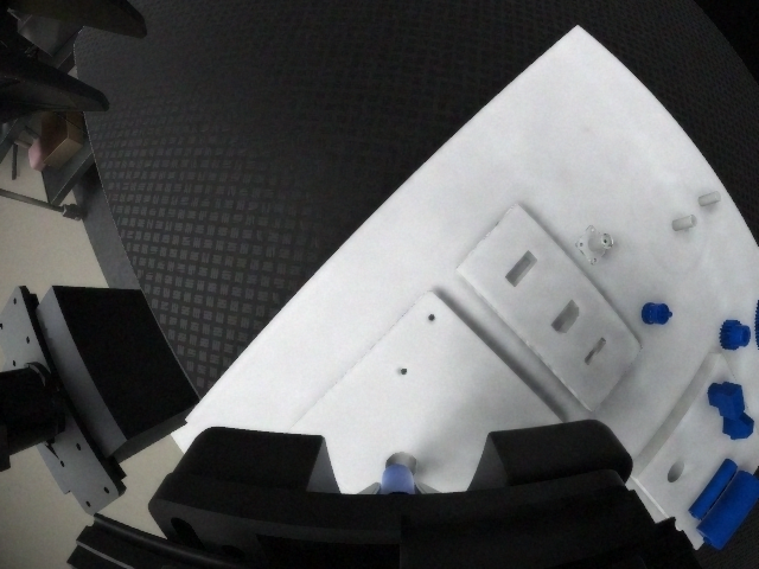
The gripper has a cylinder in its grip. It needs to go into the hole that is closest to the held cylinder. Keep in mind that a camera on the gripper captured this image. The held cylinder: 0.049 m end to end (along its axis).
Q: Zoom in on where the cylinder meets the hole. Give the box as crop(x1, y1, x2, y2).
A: crop(320, 430, 440, 550)
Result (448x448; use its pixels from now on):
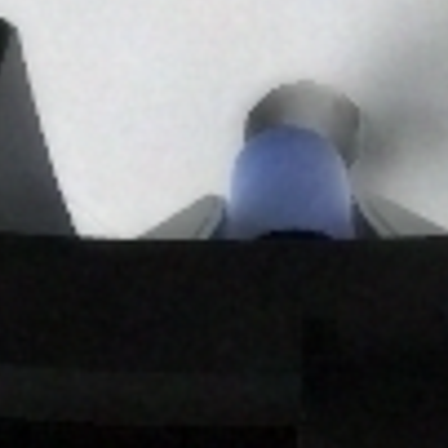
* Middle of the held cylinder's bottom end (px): (288, 177)
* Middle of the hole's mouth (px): (304, 134)
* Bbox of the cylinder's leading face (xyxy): [231, 125, 345, 229]
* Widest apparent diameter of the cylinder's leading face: 114 px
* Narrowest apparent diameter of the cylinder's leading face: 103 px
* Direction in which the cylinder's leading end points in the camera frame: [0.04, 0.27, 0.96]
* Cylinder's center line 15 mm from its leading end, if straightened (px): (289, 231)
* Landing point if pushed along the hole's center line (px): (287, 162)

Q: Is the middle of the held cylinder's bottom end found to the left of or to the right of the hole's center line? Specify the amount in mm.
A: Left, 2.5 mm

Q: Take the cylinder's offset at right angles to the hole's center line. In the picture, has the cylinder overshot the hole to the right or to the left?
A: It has overshot to the left.

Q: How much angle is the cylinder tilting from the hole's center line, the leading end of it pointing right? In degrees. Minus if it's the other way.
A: -1

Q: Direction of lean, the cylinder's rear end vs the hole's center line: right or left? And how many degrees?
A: Right, 1°

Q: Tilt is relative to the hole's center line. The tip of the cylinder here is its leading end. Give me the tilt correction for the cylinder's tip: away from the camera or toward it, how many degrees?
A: Toward the camera, 13°

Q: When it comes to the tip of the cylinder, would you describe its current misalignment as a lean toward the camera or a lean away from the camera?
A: Away

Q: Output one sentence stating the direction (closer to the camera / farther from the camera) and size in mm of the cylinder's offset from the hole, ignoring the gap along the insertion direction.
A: The cylinder is 4.6 mm farther from the camera.

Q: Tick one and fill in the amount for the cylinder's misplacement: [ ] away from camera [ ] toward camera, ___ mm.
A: Away from camera, 4.6 mm
